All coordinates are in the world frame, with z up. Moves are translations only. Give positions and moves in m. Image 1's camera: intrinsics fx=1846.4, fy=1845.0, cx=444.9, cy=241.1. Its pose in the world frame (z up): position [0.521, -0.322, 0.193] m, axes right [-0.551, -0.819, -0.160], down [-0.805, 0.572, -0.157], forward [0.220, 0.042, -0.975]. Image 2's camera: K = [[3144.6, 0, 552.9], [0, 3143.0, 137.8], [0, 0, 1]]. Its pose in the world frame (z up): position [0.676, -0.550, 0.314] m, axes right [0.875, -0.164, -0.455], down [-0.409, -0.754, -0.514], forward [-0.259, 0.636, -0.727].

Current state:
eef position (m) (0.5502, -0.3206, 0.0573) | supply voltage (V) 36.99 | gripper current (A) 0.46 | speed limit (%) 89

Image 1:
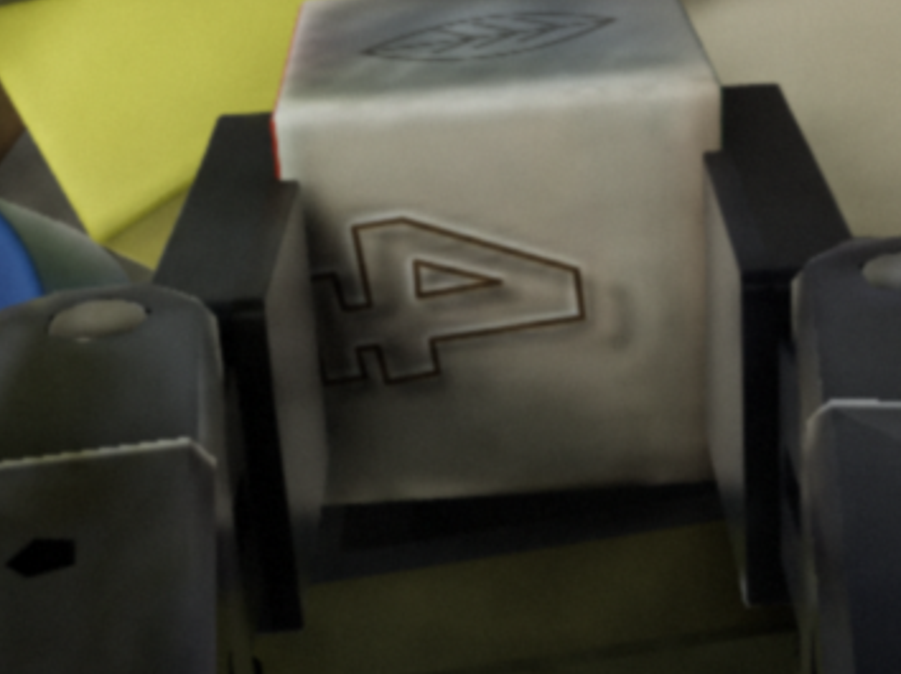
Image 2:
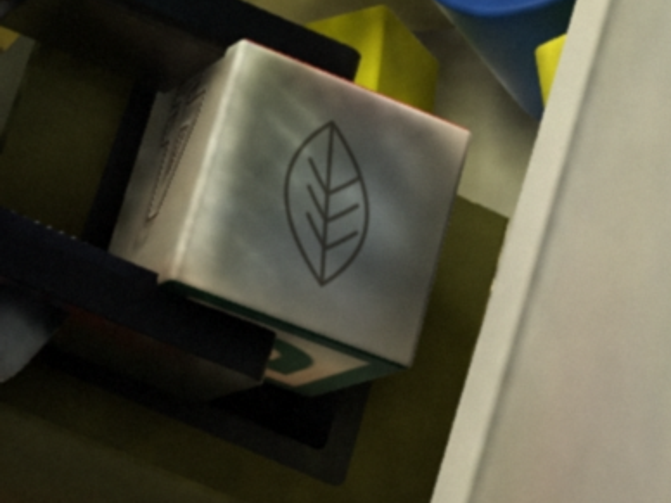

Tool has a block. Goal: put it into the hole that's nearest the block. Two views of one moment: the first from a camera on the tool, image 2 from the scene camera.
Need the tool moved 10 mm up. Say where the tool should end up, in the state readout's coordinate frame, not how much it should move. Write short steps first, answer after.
Now at (0.5502, -0.3206, 0.0573)
Move by (0.0000, 0.0000, 0.0100)
x: 0.5502 + 0.0000 = 0.5502
y: -0.3206 + 0.0000 = -0.3206
z: 0.0573 + 0.0100 = 0.0673
=> (0.5502, -0.3206, 0.0673)
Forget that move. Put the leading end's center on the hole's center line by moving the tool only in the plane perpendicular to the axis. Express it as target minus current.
(0.0001, -0.0034, -0.0022)
